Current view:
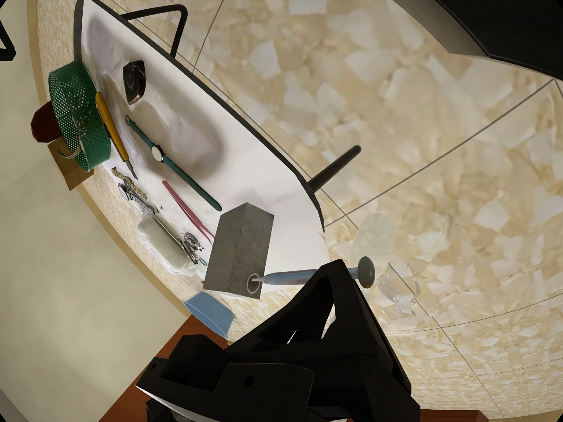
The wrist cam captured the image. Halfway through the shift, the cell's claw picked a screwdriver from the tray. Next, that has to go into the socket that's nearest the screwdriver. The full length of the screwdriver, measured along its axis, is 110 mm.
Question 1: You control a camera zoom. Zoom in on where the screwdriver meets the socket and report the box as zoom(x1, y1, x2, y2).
zoom(190, 220, 290, 320)
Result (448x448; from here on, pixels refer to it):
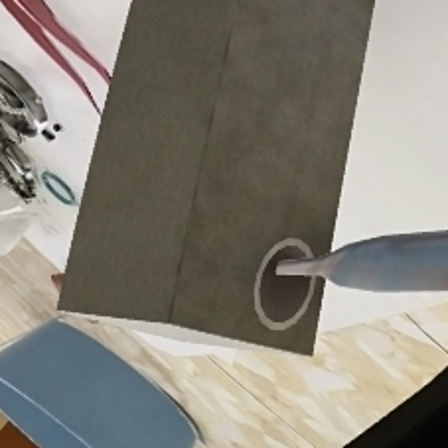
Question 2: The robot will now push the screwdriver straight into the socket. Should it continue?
No. Move the screwdriver 3.1 mm toward the bottom of the picture. Then push it straight in.
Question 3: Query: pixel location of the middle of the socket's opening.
(285, 284)
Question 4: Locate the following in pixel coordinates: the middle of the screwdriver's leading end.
(278, 267)
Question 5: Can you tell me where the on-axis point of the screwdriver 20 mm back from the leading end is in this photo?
(340, 266)
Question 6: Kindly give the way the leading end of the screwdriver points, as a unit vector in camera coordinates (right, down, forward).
[-0.63, 0.24, 0.74]
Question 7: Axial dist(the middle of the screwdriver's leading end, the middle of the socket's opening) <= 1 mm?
yes
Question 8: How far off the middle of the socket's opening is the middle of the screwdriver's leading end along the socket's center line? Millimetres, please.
0.2 mm
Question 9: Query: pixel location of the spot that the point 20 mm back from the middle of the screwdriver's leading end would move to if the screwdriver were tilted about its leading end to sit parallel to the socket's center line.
(342, 266)
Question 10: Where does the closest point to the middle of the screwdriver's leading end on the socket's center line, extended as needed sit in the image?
(286, 284)
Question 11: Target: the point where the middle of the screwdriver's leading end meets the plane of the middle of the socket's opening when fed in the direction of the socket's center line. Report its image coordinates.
(278, 267)
